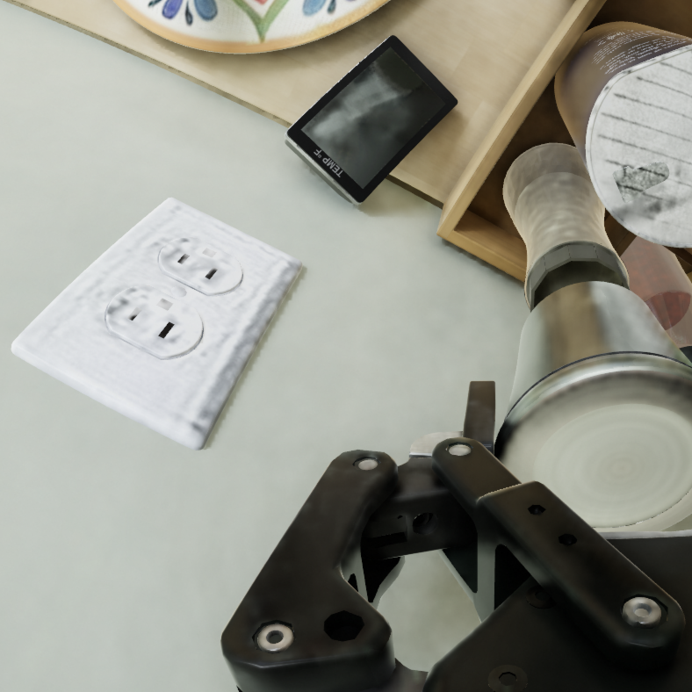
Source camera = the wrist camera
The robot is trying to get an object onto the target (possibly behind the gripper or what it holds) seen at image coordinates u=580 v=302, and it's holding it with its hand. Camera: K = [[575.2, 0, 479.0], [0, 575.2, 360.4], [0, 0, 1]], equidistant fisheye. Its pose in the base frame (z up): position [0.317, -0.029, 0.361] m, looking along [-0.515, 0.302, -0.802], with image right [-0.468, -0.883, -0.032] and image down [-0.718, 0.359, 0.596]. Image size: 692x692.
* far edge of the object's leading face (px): (600, 397)
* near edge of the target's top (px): (570, 258)
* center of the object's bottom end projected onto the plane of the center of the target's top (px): (574, 274)
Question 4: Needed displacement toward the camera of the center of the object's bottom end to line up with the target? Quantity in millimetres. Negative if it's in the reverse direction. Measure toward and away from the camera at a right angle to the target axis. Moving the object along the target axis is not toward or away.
-14.1
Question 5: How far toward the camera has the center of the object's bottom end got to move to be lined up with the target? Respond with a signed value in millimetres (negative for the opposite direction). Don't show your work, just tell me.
-14.1
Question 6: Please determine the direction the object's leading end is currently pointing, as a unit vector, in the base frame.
[-0.04, 0.03, -1.00]
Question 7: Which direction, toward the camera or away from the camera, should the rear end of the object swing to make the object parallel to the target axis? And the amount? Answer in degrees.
away, 2°
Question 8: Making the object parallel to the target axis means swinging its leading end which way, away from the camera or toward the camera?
toward
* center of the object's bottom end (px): (589, 343)
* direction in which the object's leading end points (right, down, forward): [0.03, -0.56, 0.83]
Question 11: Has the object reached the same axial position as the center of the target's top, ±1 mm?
no
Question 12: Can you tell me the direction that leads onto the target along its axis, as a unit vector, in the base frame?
[0.00, 0.00, -1.00]
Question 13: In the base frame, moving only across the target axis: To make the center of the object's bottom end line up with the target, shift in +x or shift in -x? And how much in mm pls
-x, 13.8 mm
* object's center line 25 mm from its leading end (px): (600, 387)
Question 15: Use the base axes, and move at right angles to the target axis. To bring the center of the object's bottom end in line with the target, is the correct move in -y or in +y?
+y
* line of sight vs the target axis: 32°
